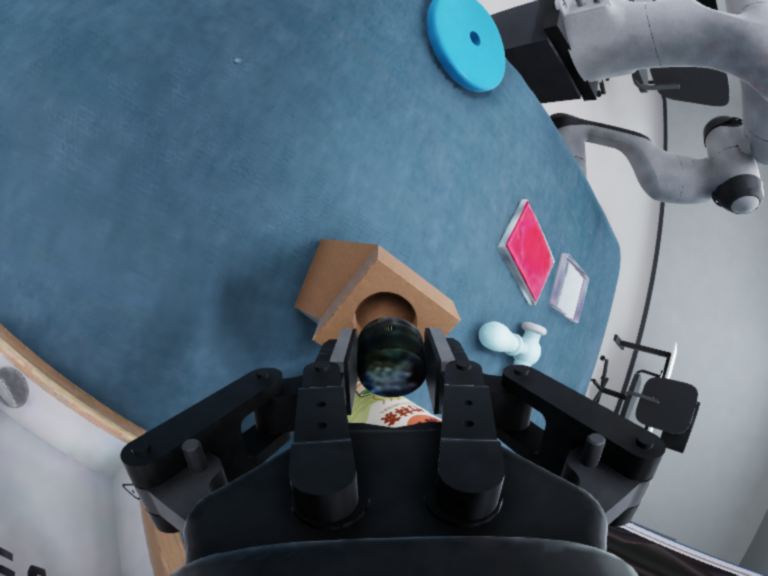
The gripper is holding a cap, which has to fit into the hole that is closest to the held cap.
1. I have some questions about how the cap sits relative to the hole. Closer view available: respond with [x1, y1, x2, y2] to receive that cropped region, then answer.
[310, 260, 490, 440]
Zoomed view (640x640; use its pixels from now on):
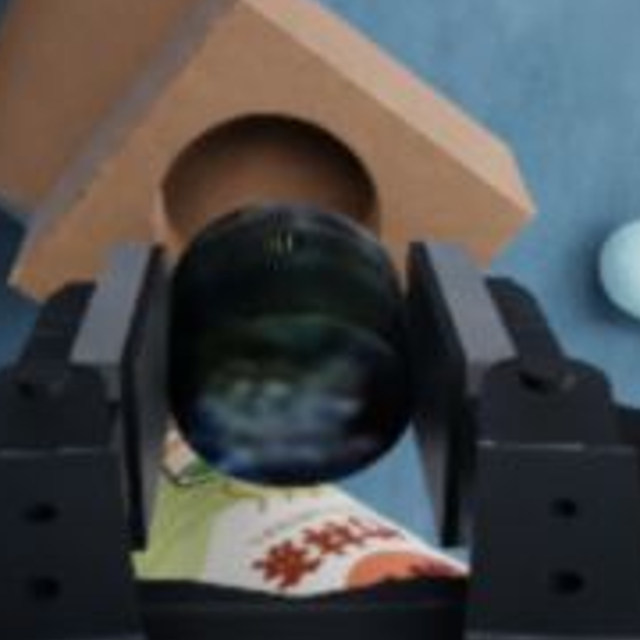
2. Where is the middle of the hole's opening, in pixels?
[268, 222]
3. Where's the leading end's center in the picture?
[286, 293]
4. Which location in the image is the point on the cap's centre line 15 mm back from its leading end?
[291, 378]
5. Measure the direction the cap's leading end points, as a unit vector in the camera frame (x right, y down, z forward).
[-0.03, -0.55, 0.83]
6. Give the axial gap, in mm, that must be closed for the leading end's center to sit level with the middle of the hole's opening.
26.9 mm
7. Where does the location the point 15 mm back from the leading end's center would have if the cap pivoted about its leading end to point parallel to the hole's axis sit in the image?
[288, 357]
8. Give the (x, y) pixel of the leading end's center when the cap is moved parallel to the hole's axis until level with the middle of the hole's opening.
[283, 200]
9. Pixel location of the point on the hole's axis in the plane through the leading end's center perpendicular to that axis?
[268, 317]
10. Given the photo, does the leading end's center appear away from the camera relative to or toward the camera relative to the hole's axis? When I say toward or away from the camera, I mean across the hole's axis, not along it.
Toward
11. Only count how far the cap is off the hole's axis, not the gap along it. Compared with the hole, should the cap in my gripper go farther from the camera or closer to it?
It should go farther from the camera.
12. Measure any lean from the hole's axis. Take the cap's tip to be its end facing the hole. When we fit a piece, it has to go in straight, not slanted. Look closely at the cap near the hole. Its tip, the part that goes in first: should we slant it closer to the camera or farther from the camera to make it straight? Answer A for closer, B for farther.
B
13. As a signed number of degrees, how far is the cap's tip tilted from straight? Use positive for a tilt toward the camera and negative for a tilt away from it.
+12°
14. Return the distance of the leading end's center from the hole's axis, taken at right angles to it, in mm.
4.2
